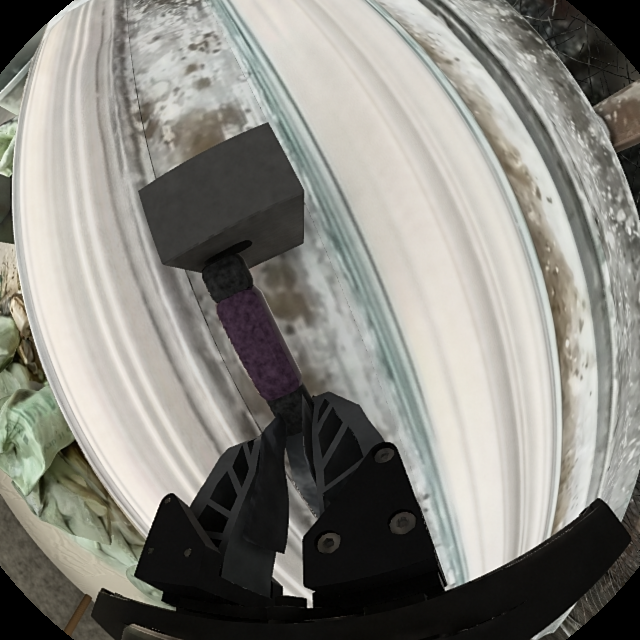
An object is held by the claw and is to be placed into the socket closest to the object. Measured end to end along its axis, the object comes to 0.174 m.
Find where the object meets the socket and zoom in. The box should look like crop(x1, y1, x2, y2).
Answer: crop(130, 170, 350, 390)
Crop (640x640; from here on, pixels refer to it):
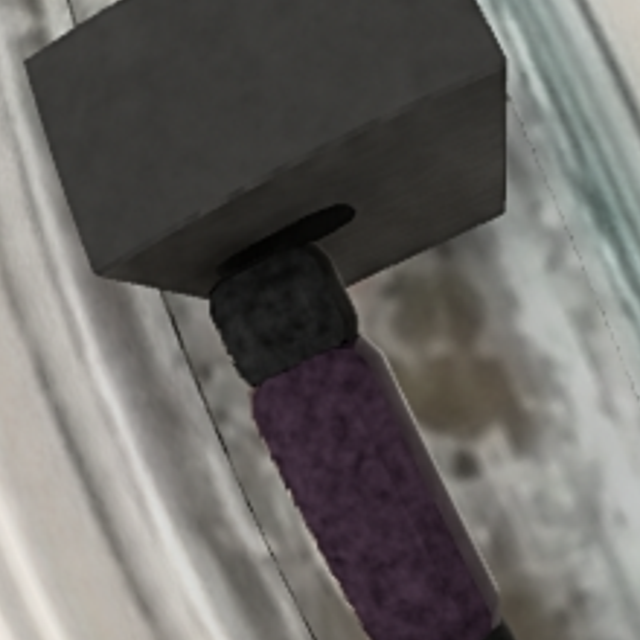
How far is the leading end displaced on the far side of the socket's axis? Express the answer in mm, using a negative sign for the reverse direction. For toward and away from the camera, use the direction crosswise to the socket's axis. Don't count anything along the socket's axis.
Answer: -1.4
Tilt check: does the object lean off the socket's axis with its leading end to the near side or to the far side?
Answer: Near side
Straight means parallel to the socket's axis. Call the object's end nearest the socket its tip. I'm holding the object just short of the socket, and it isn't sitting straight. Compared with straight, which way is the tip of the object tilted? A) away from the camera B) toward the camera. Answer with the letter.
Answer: B
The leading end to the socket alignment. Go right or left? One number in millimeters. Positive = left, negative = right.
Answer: -4.4
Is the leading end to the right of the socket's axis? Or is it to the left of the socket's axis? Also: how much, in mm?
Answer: Left, 4.4 mm
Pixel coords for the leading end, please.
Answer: [258, 258]
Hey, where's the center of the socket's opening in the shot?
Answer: [286, 242]
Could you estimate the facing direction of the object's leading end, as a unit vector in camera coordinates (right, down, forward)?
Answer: [-0.40, -0.89, -0.22]
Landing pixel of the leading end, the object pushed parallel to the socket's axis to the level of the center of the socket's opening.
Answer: [256, 253]
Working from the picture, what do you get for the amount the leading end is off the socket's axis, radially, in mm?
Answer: 4.7 mm
